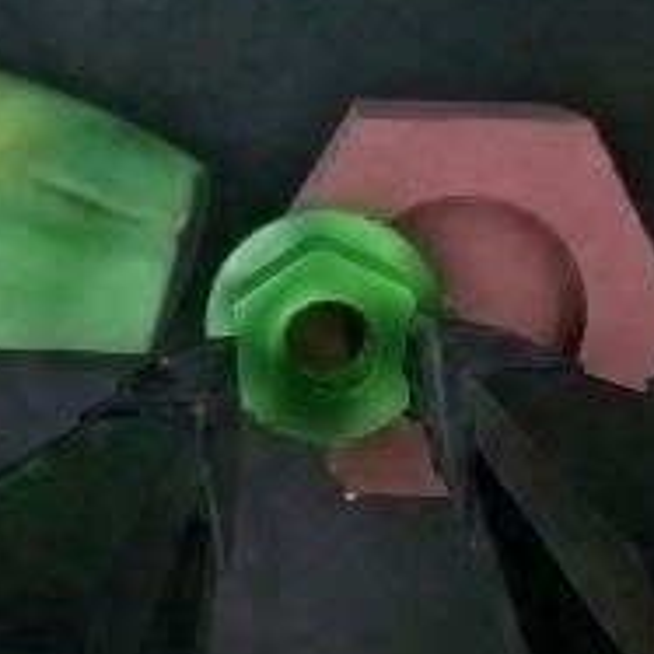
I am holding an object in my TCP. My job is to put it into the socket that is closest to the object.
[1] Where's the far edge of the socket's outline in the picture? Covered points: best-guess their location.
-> (475, 430)
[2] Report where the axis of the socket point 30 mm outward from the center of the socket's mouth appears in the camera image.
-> (487, 383)
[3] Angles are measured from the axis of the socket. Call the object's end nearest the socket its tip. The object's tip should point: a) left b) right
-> b
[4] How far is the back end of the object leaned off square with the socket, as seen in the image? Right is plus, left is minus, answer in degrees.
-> 3°
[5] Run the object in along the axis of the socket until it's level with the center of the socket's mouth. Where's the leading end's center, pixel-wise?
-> (324, 323)
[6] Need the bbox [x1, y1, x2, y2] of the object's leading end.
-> [205, 208, 443, 439]
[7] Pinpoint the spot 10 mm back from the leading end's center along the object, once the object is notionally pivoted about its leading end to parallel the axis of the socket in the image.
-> (322, 346)
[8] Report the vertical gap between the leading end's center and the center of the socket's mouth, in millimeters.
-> 1
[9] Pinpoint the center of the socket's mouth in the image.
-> (463, 315)
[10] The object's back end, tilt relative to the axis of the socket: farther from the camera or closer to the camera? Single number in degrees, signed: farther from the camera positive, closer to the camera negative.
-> -2
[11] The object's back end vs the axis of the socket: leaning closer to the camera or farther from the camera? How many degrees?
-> 2° closer
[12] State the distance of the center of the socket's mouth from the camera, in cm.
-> 16.0 cm
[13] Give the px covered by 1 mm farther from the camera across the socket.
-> 6.9
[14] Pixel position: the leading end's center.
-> (324, 326)
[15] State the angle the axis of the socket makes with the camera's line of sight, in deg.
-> 16
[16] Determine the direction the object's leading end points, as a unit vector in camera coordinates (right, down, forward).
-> [-0.01, -0.17, 0.98]
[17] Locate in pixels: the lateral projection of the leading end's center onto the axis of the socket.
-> (464, 317)
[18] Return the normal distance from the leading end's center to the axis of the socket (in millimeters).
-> 19
